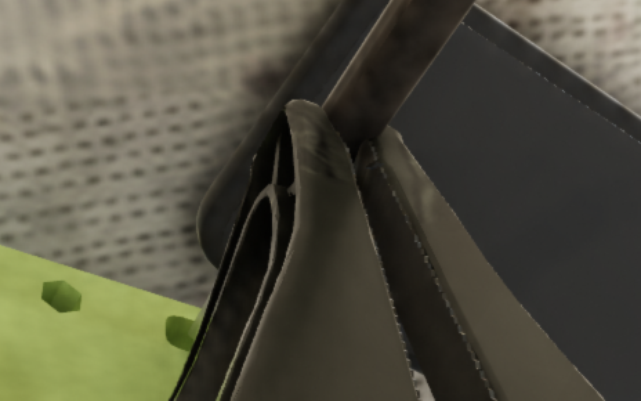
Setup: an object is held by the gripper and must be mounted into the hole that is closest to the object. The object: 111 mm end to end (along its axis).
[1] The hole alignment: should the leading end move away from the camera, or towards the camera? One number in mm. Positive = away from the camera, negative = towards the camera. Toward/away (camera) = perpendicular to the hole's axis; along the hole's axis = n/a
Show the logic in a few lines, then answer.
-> Leading end at (204, 336), hole at (190, 335)
Gap along the axis ≈ 3.2 mm
Pushed straight in, it lands at (195, 350)
Its miss has a component of 9.6 px towards the camera
Scale that way ≈ 4.26 px/mm
Offset = 9.6 / 4.26 = 2.3 mm
So: 2.3
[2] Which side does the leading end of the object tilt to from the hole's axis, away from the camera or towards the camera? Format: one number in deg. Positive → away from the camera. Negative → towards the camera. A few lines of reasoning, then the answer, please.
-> If it were straight, the object would be seen about 51° from end-on
It's seen about 38° from end-on
Its rear end leans 51 - 38 = 13° towards the camera, so its leading end points away from the camera
So: 13
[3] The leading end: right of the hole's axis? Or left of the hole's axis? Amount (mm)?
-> right, 2.0 mm
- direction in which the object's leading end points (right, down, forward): [-0.43, 0.68, 0.60]
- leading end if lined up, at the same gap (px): (199, 321)
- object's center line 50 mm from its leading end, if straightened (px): (367, 90)
